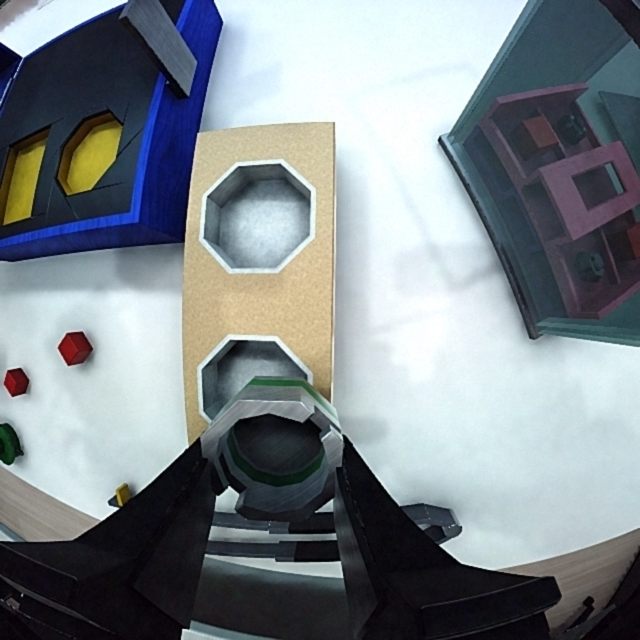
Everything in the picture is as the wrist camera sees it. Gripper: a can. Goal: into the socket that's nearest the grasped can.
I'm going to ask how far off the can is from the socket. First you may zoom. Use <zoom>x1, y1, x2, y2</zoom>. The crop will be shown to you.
<zoom>140, 310, 410, 580</zoom>
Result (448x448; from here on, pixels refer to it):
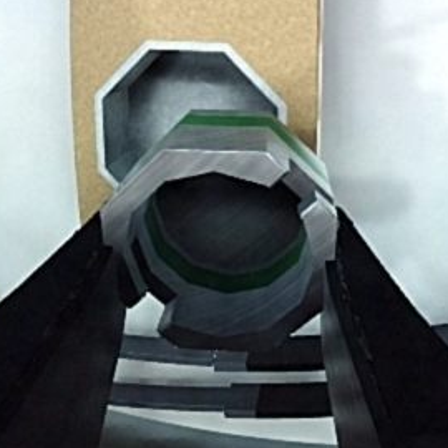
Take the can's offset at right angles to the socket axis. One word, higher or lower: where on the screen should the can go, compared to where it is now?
higher
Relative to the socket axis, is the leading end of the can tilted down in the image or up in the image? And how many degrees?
1 degree up
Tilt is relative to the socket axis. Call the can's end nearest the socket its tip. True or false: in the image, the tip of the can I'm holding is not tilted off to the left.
False
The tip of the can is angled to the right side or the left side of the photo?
It is angled to the left side.
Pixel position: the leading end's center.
[231, 198]
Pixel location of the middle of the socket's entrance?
[186, 140]
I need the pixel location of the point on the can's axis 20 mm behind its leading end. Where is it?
[222, 236]
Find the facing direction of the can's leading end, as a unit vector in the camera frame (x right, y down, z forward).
[-0.03, -0.05, 1.00]
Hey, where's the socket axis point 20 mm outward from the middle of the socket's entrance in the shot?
[161, 165]
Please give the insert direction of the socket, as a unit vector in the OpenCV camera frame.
[0.06, -0.03, 1.00]
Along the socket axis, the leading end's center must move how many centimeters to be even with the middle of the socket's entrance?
0.70 cm
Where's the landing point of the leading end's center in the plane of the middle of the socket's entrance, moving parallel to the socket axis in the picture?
[237, 187]
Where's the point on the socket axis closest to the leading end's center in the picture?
[178, 148]
